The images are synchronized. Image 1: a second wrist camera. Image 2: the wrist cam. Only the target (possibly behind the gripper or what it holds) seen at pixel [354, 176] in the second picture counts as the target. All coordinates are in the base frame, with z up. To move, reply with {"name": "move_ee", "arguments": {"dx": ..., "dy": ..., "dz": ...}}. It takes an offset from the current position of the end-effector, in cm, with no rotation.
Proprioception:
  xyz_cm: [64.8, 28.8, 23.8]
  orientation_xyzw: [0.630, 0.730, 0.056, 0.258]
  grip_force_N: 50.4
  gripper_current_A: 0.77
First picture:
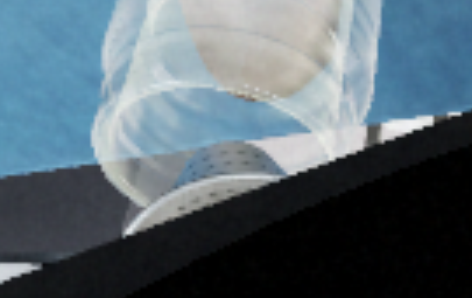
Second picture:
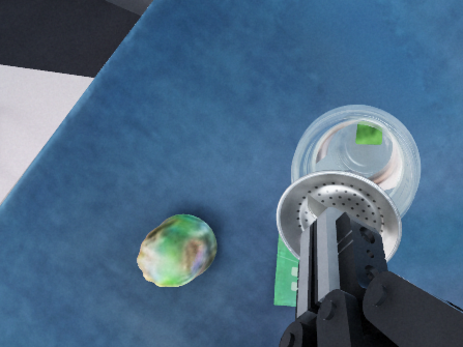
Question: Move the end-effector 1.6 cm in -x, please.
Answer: {"name": "move_ee", "arguments": {"dx": -1.6, "dy": 0.0, "dz": 0.0}}
